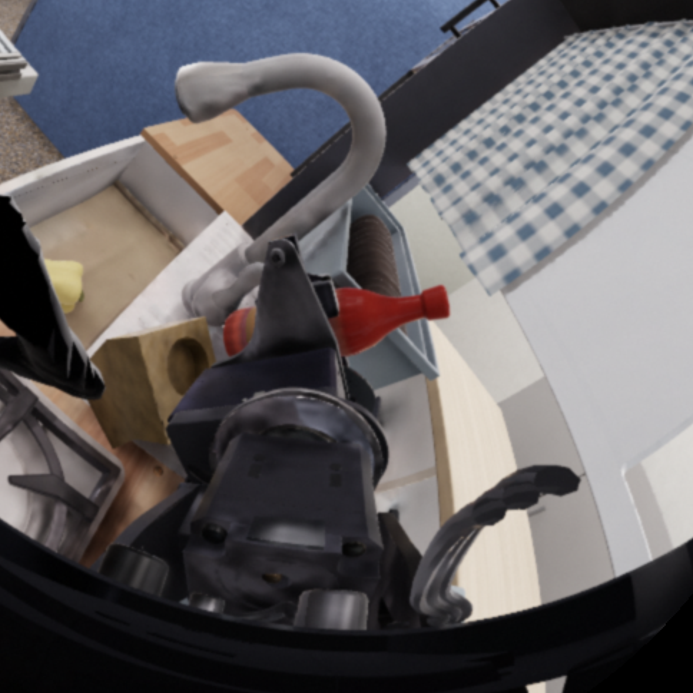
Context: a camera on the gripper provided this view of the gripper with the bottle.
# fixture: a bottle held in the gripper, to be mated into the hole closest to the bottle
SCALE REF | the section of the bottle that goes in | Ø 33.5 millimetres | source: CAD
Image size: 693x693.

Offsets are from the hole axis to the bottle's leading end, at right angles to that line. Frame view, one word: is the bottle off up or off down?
up

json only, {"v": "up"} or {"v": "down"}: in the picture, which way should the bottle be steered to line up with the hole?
{"v": "down"}

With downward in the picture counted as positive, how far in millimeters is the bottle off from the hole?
-13.1 mm

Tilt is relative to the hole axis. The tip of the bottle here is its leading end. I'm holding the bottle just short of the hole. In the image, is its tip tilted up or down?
Down

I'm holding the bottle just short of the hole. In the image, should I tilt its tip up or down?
Up

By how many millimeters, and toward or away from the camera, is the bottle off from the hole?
15.8 mm away from the camera.

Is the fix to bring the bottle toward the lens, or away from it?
Toward the lens, 15.8 mm.

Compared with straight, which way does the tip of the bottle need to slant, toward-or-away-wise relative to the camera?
Away from the camera
